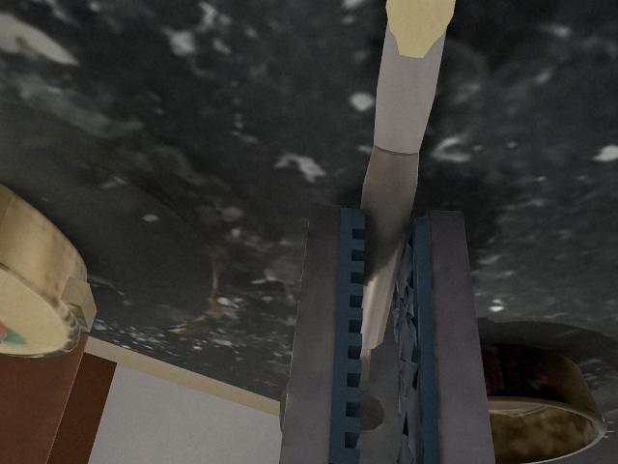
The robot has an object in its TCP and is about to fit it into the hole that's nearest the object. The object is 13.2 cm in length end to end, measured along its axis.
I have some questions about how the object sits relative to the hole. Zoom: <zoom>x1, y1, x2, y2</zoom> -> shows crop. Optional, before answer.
<zoom>280, 300, 440, 460</zoom>
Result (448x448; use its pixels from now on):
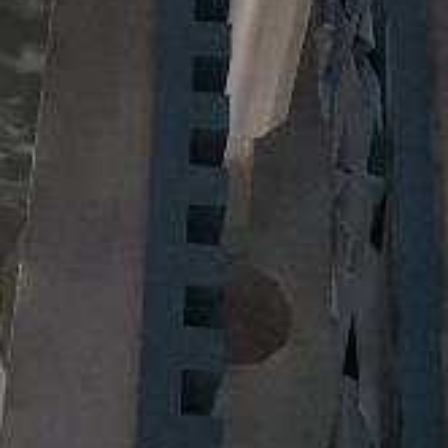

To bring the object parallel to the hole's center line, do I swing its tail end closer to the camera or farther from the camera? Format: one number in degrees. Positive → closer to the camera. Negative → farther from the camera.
4

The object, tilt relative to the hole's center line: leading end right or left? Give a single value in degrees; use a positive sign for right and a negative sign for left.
2

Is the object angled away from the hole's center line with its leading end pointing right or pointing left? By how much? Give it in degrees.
right, 2°

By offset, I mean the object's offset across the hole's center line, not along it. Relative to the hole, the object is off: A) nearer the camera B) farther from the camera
B

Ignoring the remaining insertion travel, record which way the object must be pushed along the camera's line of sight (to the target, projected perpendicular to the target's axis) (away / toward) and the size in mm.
Toward, 7 mm
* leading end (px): [217, 216]
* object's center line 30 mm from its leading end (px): [245, 50]
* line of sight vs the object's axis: 26°
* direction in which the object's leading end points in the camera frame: [-0.01, 0.64, 0.76]
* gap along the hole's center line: 4 mm
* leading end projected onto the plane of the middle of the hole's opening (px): [214, 229]
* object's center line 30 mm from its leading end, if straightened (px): [251, 77]
